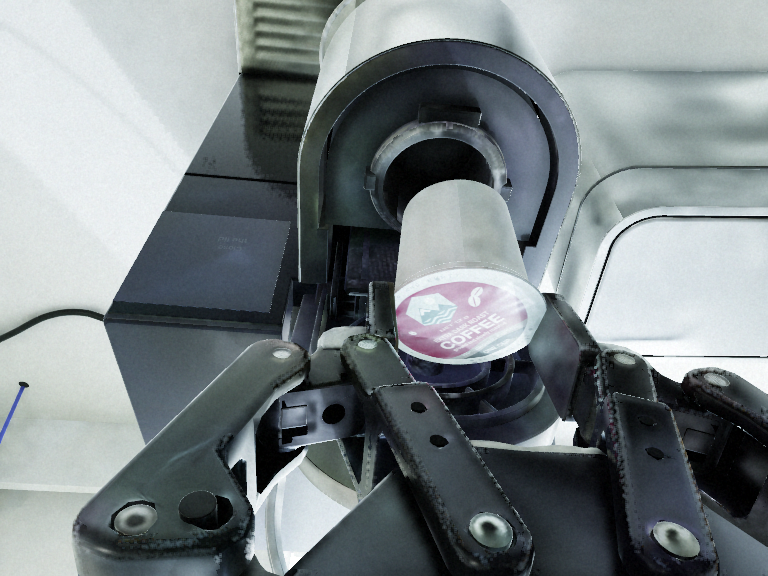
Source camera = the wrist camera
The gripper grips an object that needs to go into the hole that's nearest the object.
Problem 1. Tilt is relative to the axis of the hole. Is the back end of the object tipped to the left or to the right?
left
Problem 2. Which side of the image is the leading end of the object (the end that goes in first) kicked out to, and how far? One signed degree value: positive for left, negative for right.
-2°
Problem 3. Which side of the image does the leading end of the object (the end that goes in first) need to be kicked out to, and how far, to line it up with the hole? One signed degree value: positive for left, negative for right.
2°
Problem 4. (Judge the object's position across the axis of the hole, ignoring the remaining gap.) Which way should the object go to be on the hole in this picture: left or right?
left
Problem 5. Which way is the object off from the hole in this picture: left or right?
right
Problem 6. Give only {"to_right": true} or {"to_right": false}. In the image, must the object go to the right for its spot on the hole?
{"to_right": false}
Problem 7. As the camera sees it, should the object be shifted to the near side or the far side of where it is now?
the far side
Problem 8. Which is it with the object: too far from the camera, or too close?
Too close to the camera, 9.6 mm.
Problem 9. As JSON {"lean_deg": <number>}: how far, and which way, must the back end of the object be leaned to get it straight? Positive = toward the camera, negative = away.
{"lean_deg": 9}
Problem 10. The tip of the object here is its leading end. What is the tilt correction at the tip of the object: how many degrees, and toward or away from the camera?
9° away from the camera
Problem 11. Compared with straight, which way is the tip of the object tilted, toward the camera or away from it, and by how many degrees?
Toward the camera, 9°
